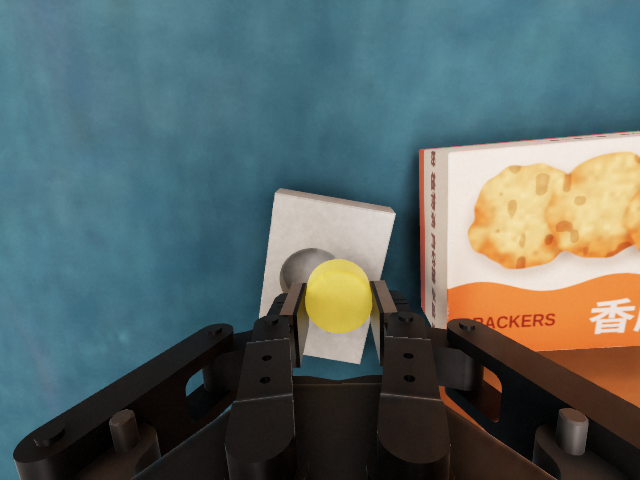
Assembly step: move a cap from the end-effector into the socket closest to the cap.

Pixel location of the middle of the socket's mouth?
(312, 279)
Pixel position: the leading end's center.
(338, 288)
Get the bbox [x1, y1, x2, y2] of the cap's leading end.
[307, 259, 369, 317]
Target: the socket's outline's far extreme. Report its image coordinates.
(311, 310)
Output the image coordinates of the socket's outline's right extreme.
(346, 282)
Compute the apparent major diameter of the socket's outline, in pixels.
67
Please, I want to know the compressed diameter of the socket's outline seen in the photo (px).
61
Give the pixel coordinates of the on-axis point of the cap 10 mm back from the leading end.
(338, 296)
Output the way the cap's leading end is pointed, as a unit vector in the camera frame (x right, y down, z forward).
[0.04, -0.23, 0.97]
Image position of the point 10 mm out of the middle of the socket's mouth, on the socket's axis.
(311, 287)
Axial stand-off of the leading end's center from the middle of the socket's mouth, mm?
11.6 mm
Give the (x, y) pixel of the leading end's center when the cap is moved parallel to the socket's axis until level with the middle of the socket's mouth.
(338, 279)
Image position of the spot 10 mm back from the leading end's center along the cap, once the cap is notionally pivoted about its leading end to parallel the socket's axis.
(338, 298)
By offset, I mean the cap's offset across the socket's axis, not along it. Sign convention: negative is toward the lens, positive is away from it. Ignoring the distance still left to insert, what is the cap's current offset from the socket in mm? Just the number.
-1.2
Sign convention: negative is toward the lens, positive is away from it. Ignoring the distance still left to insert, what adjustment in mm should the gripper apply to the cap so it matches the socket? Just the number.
1.2
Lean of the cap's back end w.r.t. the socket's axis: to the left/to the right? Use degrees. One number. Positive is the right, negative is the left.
0
